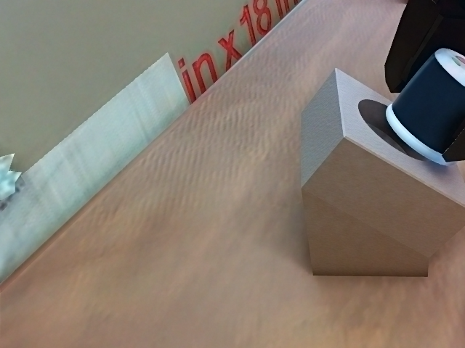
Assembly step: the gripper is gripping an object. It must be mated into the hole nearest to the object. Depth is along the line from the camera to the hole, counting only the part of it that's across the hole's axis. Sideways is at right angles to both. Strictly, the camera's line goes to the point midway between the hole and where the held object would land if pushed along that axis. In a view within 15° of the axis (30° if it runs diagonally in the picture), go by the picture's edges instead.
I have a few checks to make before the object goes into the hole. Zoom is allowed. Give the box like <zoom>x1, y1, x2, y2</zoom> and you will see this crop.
<zoom>265, 40, 465, 240</zoom>
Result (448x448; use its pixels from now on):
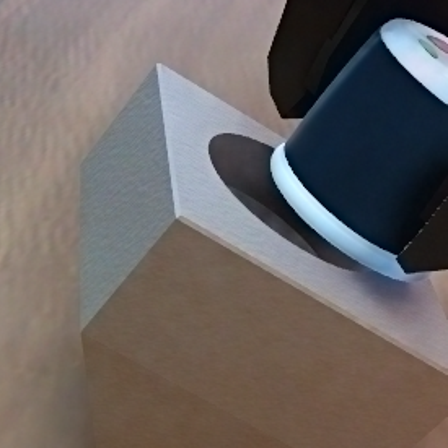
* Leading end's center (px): (345, 216)
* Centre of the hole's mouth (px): (292, 199)
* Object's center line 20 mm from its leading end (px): (431, 125)
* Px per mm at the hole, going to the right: 6.1
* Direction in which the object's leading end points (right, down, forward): [-0.50, 0.69, 0.52]
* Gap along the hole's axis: 2.6 mm
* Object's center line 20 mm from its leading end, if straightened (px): (430, 125)
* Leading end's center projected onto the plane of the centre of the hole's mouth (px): (335, 228)
